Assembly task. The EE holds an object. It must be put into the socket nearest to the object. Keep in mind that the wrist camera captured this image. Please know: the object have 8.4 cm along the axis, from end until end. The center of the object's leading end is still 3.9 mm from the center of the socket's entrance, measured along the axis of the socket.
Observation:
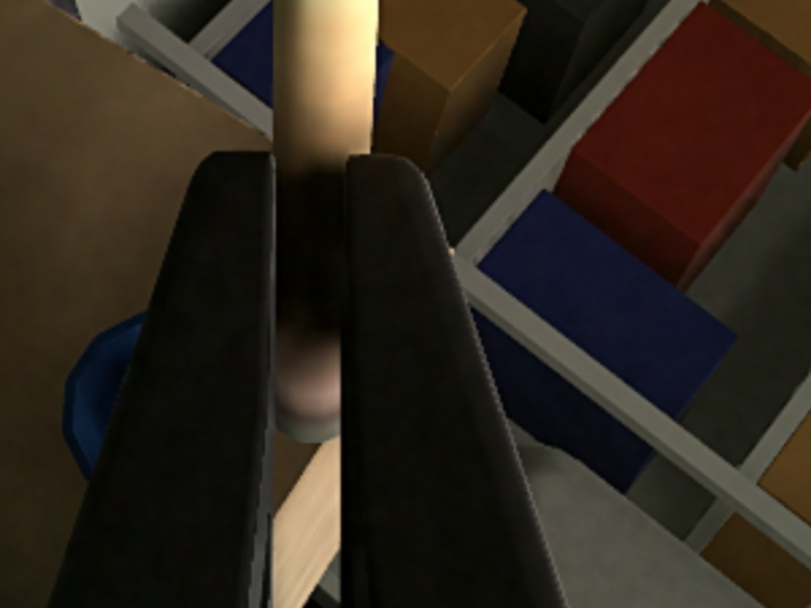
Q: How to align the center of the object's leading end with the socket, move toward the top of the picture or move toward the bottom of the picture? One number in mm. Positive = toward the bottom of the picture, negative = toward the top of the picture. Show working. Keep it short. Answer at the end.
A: Leading end at (313, 406), socket at (162, 408)
Gap along the axis ≈ 3.9 mm
Pushed straight in, it lands at (314, 422)
Its miss has a component of 13.2 px toward the bottom of the picture
Scale that way ≈ 18.01 px/mm
Offset = 13.2 / 18.01 = 0.7 mm
Answer: -0.7
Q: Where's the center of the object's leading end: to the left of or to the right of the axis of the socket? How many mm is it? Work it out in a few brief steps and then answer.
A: Leading end at (313, 406), socket at (162, 408)
Gap along the axis ≈ 3.9 mm
Pushed straight in, it lands at (314, 422)
Its miss has a component of 151.6 px to the right
Scale that way ≈ 18.16 px/mm
Offset = 151.6 / 18.16 = 8.3 mm
Answer: 8.3 mm right
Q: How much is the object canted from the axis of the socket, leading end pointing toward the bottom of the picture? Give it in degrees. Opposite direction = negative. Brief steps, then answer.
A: Leading end at (313, 406)
20 mm back along its center line: (321, 152)
If it were straight, that would be at (307, 309)
The difference has a component of 167.5 px toward the top of the picture
At about 20.64 px/mm, that's 167.5 / 20.64 = 8.1 mm
Its tail end leans asin(8.1 / 20) = 24° that way, so its leading end points toward the bottom of the picture
Answer: +24
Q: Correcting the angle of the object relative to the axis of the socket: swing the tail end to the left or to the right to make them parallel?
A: Left
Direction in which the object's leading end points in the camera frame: [-0.03, 0.72, 0.69]
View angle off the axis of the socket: 13 degrees
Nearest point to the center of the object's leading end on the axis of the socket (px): (157, 392)
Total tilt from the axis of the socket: 24 degrees
